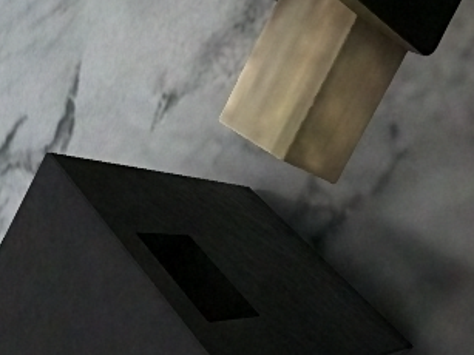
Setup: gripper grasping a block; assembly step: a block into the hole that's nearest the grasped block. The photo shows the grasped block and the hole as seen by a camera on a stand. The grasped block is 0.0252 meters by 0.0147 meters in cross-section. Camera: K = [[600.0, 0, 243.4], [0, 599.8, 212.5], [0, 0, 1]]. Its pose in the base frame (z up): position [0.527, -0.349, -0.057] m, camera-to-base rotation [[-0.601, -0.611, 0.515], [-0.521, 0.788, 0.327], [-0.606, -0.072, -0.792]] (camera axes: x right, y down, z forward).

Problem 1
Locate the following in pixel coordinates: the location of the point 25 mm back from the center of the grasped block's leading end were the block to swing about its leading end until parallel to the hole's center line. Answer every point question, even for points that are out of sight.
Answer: (346, 41)

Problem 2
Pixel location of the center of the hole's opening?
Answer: (197, 274)

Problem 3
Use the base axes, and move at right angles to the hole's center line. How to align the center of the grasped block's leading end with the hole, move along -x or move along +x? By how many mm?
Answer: +x, 0.3 mm

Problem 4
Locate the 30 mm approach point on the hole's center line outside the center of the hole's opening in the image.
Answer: (270, 162)

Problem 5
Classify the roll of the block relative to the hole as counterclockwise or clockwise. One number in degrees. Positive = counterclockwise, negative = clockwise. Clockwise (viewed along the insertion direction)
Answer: -18

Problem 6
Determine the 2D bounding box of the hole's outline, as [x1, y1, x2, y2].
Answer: [134, 232, 260, 322]

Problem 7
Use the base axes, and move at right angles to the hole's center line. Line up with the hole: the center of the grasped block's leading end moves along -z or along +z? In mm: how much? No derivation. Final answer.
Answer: -z, 1.7 mm

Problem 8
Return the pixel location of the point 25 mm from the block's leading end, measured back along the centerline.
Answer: (334, 35)

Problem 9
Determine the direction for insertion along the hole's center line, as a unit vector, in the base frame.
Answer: [0.00, 1.00, 0.00]

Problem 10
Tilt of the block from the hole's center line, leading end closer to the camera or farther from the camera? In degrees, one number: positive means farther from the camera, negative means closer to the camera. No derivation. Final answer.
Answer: -10

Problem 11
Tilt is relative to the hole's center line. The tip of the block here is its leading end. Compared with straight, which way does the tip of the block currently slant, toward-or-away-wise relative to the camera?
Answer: Toward the camera

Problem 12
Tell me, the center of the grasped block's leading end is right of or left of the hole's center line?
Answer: Left

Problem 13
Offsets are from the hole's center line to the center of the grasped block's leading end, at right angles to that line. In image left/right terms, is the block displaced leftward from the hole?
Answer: Yes

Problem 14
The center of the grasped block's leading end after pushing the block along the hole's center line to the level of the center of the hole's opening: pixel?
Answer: (193, 275)

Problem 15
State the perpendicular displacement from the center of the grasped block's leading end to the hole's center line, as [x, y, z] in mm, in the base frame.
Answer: [0.3, 0.0, -1.7]

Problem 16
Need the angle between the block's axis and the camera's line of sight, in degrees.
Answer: 87°

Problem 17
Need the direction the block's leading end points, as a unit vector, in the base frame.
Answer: [-0.18, 0.98, 0.08]

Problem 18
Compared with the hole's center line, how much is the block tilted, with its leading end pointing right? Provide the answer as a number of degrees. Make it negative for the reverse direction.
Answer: 6

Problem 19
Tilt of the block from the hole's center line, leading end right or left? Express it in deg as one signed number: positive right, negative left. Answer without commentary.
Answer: 6

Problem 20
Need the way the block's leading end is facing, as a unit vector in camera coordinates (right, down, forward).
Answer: [-0.45, 0.88, 0.17]

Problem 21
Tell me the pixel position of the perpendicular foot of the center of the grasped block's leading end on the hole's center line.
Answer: (277, 152)

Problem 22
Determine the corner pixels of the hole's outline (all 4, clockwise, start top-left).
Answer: (134, 232), (189, 235), (260, 316), (208, 322)

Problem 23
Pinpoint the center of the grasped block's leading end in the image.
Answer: (273, 151)

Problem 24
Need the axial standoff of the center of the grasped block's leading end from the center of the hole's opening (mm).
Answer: 32.6 mm

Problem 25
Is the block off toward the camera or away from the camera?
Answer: toward the camera

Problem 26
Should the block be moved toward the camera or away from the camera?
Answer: away from the camera
